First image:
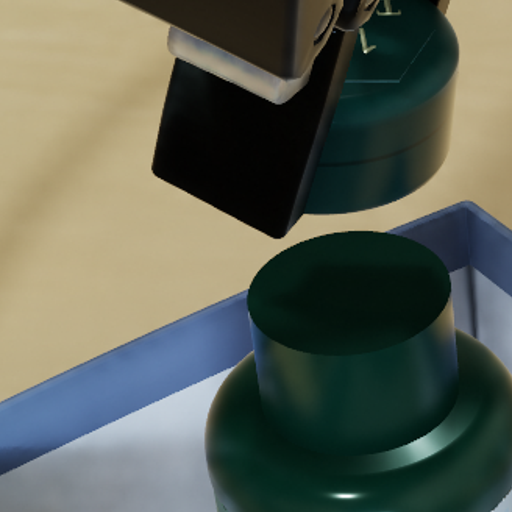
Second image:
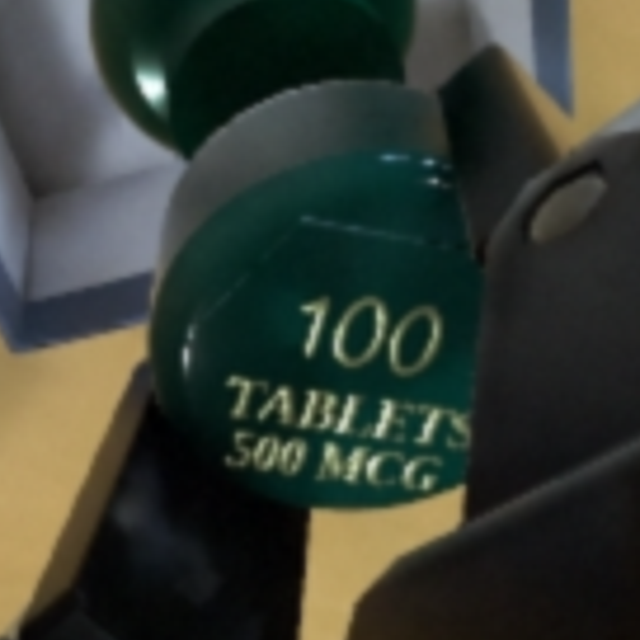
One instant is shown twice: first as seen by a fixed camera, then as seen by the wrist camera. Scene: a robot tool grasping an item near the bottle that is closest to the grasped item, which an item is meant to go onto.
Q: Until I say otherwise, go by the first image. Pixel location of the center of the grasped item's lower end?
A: (315, 137)
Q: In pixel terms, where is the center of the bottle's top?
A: (348, 291)
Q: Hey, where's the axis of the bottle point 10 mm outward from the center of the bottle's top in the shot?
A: (342, 237)
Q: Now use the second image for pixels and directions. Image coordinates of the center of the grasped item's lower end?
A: (347, 248)
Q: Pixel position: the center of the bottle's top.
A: (290, 103)
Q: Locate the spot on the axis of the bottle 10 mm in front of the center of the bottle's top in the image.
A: (305, 142)
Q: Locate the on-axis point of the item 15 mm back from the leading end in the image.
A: (367, 339)
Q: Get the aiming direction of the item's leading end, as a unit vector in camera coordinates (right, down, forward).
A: [-0.08, -0.41, 0.91]
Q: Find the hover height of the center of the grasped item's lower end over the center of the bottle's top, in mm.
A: 26.2 mm
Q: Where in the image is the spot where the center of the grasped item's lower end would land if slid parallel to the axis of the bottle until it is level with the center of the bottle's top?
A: (299, 128)
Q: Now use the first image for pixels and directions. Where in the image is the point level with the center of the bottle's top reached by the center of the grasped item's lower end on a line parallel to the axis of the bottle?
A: (332, 279)
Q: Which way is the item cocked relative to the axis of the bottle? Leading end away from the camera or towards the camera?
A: away
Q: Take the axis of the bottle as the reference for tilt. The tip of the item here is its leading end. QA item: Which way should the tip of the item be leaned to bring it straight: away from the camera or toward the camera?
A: The tip should be leaned 2° toward the camera.
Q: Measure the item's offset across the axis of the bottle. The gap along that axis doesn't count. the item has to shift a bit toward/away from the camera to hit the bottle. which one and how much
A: toward, 3.4 mm
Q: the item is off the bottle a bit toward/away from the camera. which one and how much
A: away, 3.4 mm
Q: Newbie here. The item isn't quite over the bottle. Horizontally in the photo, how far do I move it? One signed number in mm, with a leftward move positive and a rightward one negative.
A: -2.2 mm
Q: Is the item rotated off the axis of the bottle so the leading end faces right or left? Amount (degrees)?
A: left, 8 degrees
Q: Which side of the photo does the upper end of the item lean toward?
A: The right.
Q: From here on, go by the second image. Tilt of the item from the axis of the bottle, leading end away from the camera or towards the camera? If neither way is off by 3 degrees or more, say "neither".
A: away
